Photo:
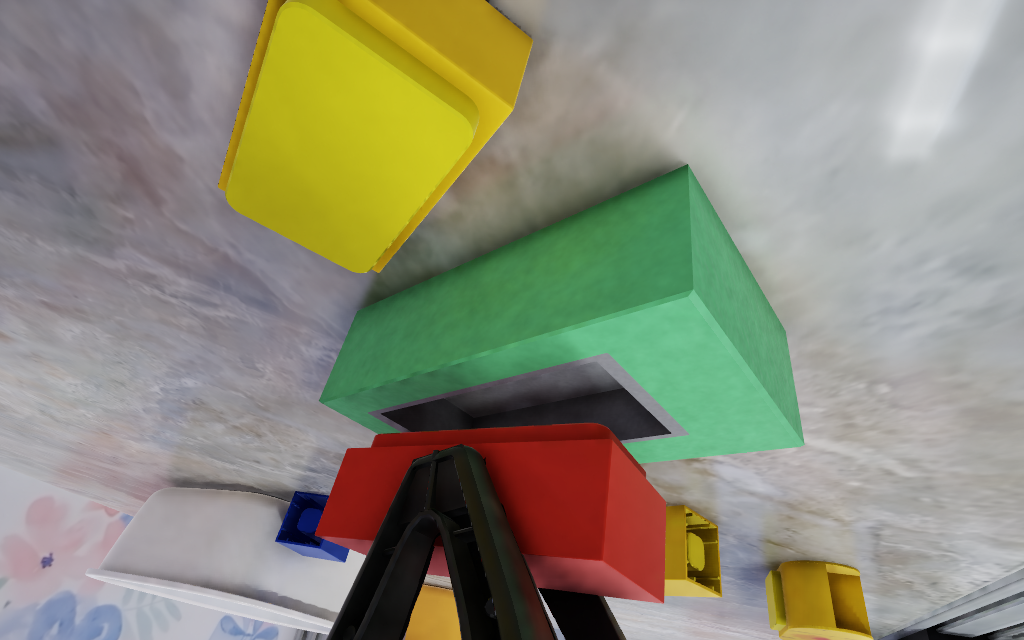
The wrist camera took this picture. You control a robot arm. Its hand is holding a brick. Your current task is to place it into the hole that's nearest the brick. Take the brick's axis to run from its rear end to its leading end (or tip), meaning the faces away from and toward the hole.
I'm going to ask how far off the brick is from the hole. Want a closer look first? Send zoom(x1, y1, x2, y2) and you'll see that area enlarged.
zoom(290, 70, 860, 640)
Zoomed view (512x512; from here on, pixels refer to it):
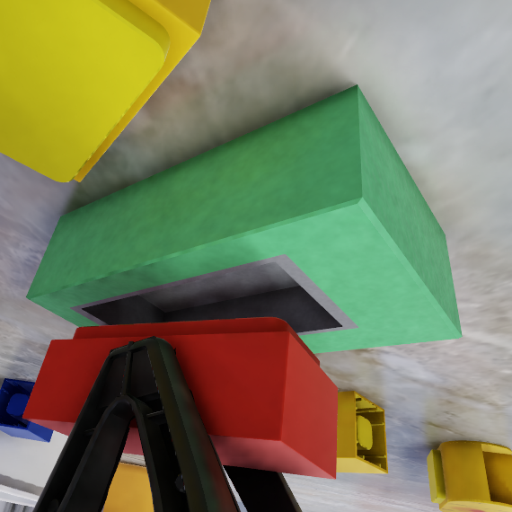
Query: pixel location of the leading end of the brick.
[191, 344]
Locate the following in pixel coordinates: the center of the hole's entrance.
[202, 316]
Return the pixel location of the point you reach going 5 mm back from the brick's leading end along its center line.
[187, 363]
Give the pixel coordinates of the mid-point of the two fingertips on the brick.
[177, 383]
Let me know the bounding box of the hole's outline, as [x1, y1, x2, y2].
[80, 261, 343, 351]
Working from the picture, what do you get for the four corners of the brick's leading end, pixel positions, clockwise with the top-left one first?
[71, 326], [282, 315], [323, 364], [130, 363]
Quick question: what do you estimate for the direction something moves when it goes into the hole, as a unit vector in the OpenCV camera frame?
[0.17, -0.80, 0.57]
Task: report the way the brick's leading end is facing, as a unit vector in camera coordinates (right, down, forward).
[0.18, -0.81, 0.56]
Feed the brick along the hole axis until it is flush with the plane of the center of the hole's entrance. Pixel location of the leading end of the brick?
[197, 309]
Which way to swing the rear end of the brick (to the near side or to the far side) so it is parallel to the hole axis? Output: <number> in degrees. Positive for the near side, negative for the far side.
1
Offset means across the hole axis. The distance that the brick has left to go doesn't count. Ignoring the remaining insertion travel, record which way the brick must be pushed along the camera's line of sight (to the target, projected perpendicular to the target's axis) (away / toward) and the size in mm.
Away, 4.2 mm
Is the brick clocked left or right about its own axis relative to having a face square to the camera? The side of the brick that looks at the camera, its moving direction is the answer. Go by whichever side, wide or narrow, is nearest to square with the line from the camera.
Left
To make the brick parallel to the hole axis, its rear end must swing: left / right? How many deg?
Right, 1°
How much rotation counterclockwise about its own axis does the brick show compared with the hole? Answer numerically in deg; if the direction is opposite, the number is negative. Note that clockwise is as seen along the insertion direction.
-9
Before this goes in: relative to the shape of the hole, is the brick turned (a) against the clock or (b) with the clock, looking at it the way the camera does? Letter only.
b
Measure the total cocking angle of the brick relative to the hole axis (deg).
2°
